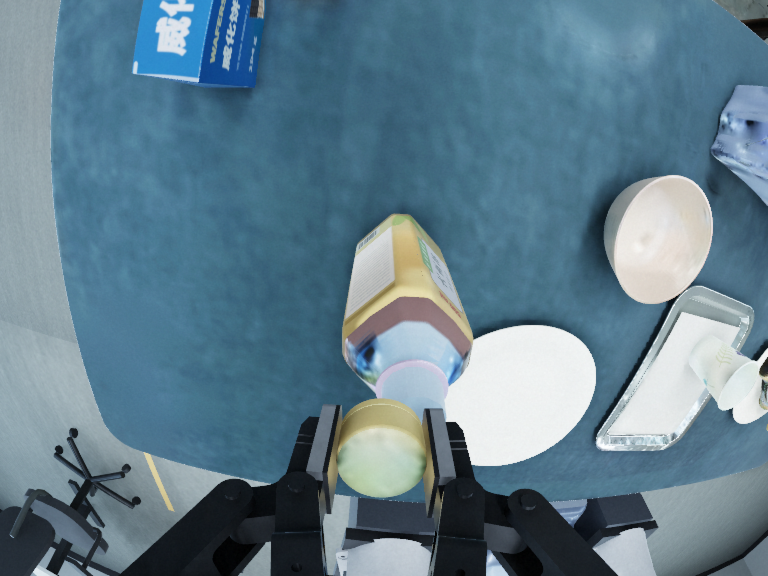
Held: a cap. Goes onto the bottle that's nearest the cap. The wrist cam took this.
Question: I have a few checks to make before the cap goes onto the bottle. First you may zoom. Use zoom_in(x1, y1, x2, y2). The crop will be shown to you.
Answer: zoom_in(300, 300, 500, 500)
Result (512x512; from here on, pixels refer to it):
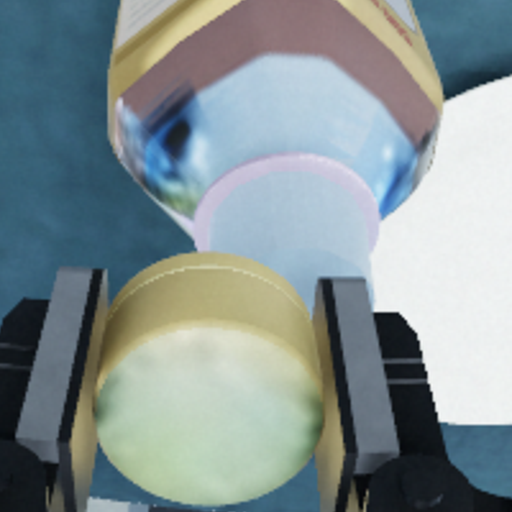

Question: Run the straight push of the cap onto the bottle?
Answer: Not yet. Tilt the cap's tail end 15.2 degrees to the far side, pivoting on its leading end. Shift the cap 13.7 mm right and 6.0 mm to the far side. Then push it straight on.

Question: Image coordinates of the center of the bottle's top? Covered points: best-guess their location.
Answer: [294, 307]

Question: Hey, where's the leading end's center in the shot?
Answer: [208, 343]

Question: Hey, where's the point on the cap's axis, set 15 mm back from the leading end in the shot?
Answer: [207, 398]

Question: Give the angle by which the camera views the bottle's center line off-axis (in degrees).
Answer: 44.9

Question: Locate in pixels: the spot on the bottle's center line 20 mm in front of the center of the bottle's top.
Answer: [301, 398]

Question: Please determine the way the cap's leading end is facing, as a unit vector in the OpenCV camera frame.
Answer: [0.00, -0.17, 0.99]

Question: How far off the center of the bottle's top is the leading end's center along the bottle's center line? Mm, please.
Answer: 13.2 mm

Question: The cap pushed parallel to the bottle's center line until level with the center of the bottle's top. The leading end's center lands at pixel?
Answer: [209, 284]

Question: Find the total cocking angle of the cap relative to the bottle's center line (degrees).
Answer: 15.2
